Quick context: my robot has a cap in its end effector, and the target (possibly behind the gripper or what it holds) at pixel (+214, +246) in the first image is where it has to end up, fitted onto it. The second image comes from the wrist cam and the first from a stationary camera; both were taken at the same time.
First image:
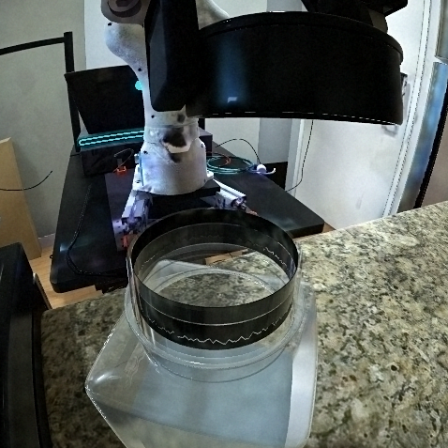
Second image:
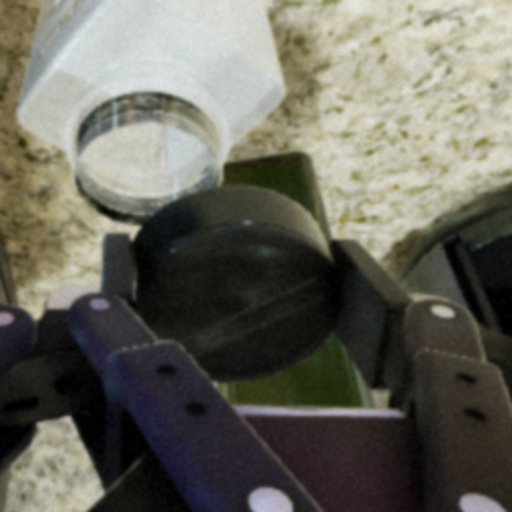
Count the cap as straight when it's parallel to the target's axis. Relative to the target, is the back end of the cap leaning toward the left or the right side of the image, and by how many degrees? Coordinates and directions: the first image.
Toward the left side, 5 degrees
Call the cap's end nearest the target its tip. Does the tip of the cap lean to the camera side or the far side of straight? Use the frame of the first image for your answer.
It leans to the camera side, by 11°.
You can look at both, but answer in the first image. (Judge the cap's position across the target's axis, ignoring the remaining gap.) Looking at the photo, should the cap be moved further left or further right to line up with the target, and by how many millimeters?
Further left, 18.4 mm
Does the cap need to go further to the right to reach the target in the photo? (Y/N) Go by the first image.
N
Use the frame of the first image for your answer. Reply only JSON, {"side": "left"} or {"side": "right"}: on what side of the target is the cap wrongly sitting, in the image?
{"side": "right"}
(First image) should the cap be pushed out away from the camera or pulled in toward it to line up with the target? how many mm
pulled in toward the camera, 12.0 mm
